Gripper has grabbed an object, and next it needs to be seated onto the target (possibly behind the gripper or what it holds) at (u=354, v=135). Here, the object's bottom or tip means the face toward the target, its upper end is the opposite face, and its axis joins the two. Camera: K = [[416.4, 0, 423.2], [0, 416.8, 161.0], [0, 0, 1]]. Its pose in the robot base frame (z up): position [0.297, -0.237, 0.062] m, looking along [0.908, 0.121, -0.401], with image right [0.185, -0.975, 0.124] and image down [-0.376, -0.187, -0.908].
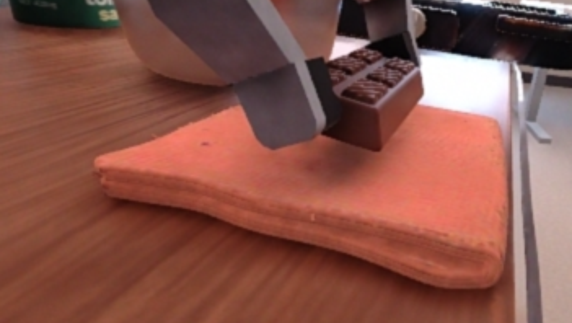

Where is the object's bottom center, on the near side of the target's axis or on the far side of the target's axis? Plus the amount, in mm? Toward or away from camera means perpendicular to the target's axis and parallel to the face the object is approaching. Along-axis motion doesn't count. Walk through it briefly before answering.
Bottom at x=359, y=103, target at x=354, y=135
Gap along the axis ≈ 10.3 mm
Pushed straight on, it lands at x=357, y=131
Its miss has a component of 4.5 px to the far side
Scale that way ≈ 1.01 px/mm
Offset = 4.5 / 1.01 = 4.5 mm
Answer: far side, 4.5 mm
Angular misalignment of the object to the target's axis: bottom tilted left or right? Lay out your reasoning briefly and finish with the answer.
Bottom at x=359, y=103
10 mm back along its center line: x=364, y=75
If it were straight, that would be at x=361, y=75
The difference has a component of 3.8 px right
At about 3.0 px/mm, that's 3.8 / 3.0 = 1.3 mm
Its upper end leans asin(1.3 / 10) = 7° that way, so its bottom points left
Answer: left
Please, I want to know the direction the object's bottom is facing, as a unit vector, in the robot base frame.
[0.00, 0.13, -0.99]
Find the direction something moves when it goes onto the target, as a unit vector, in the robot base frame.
[0.00, 0.00, -1.00]
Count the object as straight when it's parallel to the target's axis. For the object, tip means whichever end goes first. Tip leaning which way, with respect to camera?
Away from the camera.
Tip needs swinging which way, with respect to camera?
Toward the camera.
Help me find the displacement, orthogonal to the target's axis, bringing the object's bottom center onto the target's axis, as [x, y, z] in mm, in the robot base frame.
[-4.6, -0.3, 0.0]
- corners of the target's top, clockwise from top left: x=81, y=164, x=285, y=80, x=507, y=119, x=506, y=255
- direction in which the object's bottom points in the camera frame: [-0.25, 0.87, 0.42]
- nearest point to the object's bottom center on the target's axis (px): x=355, y=107
